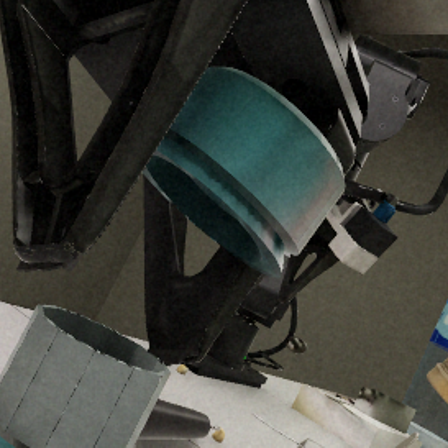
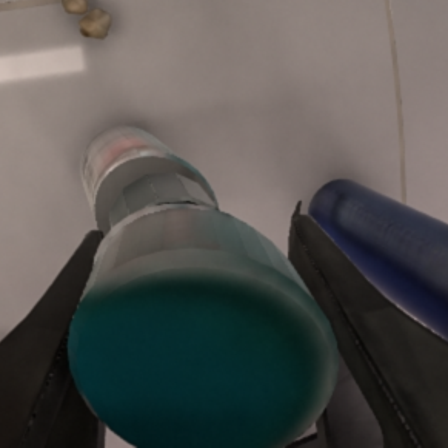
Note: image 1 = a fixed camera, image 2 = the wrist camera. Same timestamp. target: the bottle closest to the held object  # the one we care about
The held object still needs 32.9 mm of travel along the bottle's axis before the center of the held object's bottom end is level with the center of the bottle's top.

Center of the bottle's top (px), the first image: (104, 338)
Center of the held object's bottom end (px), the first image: (200, 210)
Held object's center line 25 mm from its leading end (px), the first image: (275, 128)
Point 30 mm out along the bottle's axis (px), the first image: (170, 210)
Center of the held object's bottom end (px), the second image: (195, 309)
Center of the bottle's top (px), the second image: (175, 251)
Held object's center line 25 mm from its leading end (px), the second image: (191, 396)
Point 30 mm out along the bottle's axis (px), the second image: (208, 318)
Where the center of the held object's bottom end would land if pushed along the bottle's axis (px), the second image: (163, 235)
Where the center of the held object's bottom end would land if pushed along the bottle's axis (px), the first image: (128, 351)

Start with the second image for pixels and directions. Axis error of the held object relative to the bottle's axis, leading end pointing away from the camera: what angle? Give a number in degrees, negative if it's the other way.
11.0

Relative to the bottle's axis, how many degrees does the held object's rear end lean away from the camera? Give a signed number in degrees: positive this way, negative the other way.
-11.0

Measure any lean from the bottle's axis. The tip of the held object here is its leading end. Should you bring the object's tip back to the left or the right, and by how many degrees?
The left, 12.3°

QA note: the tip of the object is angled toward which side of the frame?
Right

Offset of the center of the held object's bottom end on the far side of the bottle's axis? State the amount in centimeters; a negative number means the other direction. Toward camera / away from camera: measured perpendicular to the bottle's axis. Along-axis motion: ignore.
-0.56

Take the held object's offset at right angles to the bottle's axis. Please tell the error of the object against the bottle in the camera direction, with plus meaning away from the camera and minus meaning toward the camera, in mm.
-5.6 mm

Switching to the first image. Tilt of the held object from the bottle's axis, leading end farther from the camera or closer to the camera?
Closer
